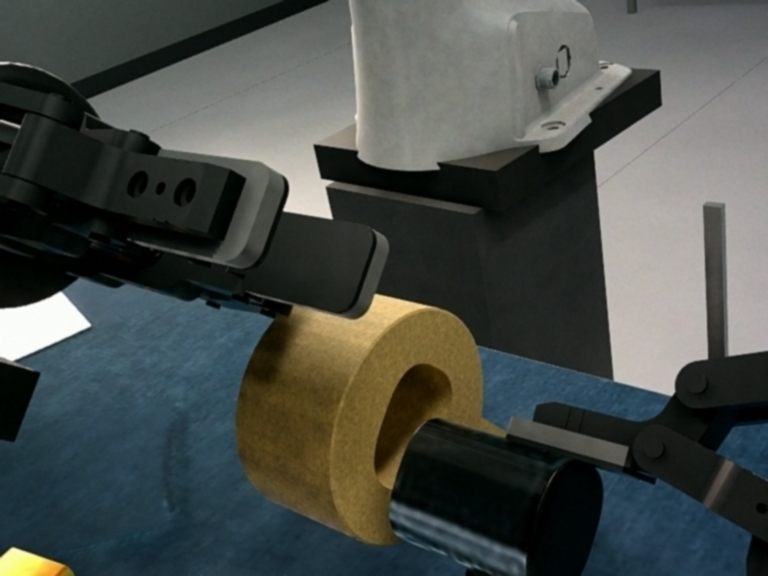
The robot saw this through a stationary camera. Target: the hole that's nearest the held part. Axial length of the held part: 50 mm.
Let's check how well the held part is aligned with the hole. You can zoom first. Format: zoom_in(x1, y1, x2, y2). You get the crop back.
zoom_in(250, 186, 640, 576)
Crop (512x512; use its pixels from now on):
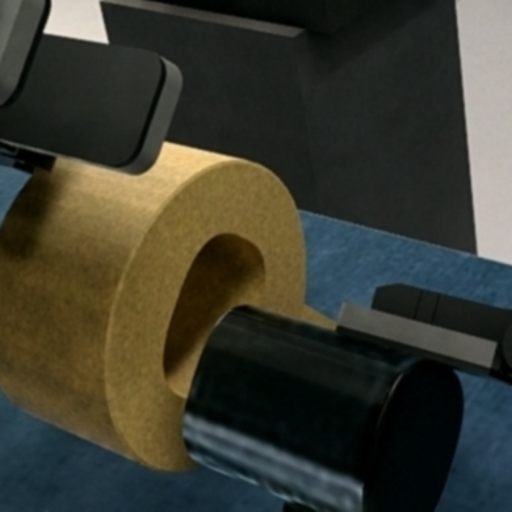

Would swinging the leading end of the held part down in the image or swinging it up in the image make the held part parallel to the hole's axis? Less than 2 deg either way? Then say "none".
none

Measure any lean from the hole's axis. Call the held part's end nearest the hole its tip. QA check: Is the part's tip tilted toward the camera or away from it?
The tip is tilted 6° away from the camera.

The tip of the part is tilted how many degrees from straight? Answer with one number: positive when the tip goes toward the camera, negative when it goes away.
-6°
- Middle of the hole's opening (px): (216, 317)
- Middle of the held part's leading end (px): (236, 386)
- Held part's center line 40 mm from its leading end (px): (379, 438)
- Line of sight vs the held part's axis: 51 deg
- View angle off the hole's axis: 55 deg
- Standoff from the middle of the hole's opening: 11 mm
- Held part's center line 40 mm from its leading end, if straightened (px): (388, 442)
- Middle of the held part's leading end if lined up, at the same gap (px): (252, 329)
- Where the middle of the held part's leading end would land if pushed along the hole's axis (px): (201, 373)
